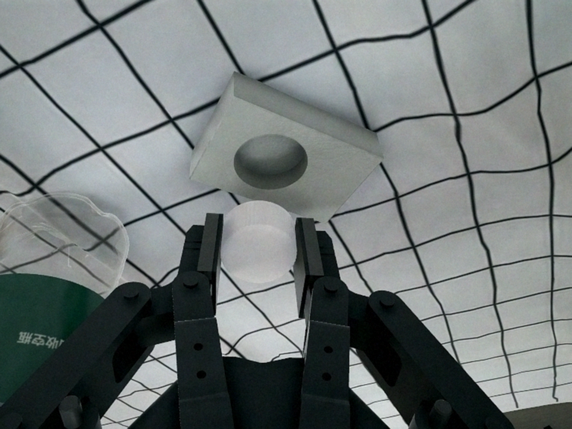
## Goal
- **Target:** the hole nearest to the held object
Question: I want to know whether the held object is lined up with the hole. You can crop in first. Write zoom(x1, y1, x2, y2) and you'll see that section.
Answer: zoom(120, 50, 330, 260)
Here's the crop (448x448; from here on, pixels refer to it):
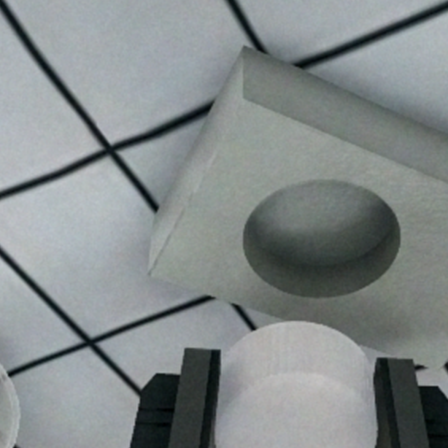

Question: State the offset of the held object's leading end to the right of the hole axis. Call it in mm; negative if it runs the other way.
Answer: -7

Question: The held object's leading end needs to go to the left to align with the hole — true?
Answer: no

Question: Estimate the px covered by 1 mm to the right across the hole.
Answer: 4.9

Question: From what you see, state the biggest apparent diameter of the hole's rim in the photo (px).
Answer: 158 px

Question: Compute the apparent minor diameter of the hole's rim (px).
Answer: 118 px

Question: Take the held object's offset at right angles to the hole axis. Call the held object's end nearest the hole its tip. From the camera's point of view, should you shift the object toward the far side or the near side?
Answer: The near side

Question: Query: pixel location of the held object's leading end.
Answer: (295, 385)

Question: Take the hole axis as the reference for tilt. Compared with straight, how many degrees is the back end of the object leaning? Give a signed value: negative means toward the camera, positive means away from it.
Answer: -12°

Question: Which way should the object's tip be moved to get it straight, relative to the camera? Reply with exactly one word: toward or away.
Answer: toward

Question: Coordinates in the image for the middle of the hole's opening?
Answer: (322, 242)

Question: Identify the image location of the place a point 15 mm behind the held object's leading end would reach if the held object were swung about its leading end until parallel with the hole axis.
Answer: (297, 445)

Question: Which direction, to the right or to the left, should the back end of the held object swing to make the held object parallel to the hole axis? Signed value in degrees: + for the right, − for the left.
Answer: 1

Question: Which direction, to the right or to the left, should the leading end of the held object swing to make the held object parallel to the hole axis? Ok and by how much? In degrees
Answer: left, 1 degree

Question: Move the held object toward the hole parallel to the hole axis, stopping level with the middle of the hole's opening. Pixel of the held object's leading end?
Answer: (293, 302)

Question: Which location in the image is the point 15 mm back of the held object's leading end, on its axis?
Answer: (296, 433)

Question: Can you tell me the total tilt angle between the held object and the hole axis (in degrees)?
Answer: 12 degrees
